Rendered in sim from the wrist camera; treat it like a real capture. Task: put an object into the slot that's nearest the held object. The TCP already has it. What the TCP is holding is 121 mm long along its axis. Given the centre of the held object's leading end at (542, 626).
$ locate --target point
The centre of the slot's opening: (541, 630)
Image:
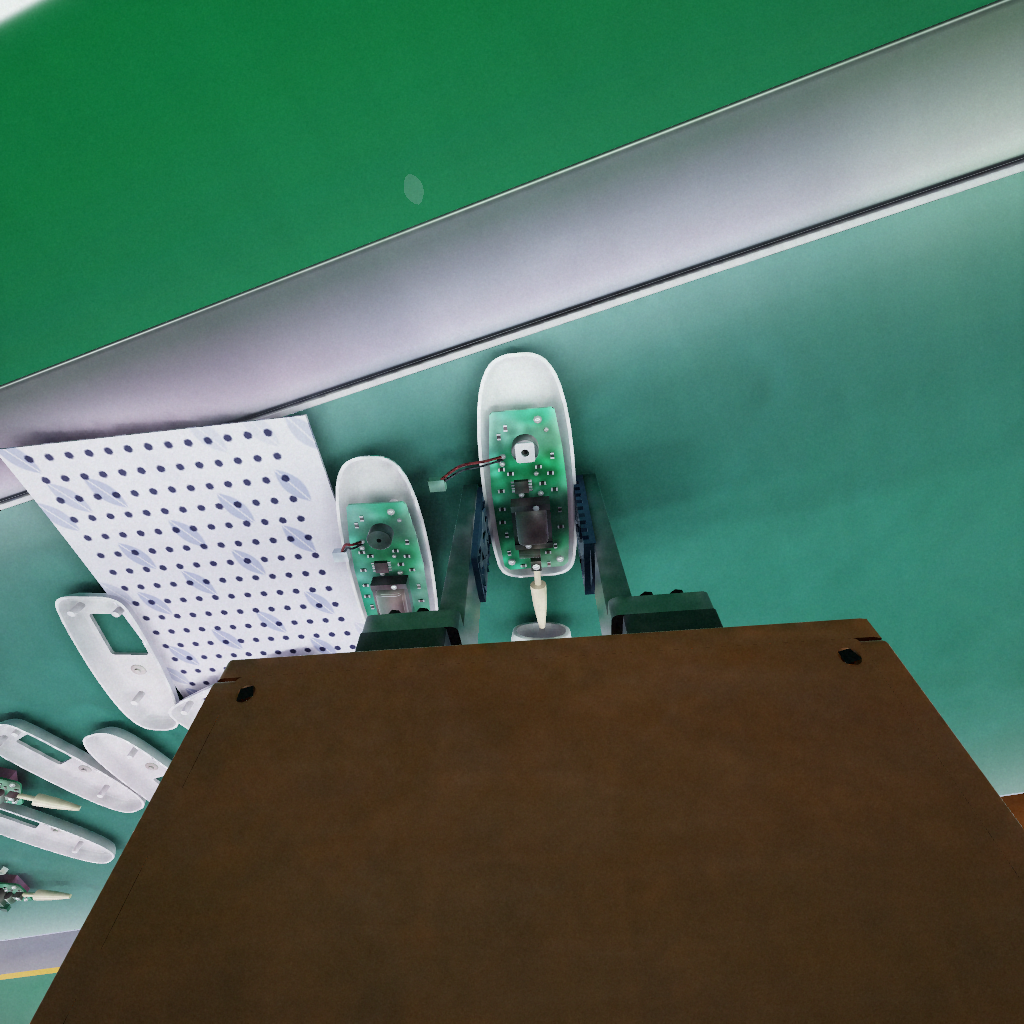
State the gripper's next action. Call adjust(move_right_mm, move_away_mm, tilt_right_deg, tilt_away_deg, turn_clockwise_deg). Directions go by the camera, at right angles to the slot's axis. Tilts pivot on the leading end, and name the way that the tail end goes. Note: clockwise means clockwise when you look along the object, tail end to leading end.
adjust(-0.3, -1.7, 5, 1, 0)
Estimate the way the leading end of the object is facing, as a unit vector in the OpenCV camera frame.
[0.10, 0.85, 0.52]
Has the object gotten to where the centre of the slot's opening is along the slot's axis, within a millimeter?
Yes
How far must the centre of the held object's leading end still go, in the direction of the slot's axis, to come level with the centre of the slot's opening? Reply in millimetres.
1 mm
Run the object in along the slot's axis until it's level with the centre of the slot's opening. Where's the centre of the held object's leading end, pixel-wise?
(542, 627)
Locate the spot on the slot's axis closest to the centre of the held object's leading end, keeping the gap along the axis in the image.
(541, 629)
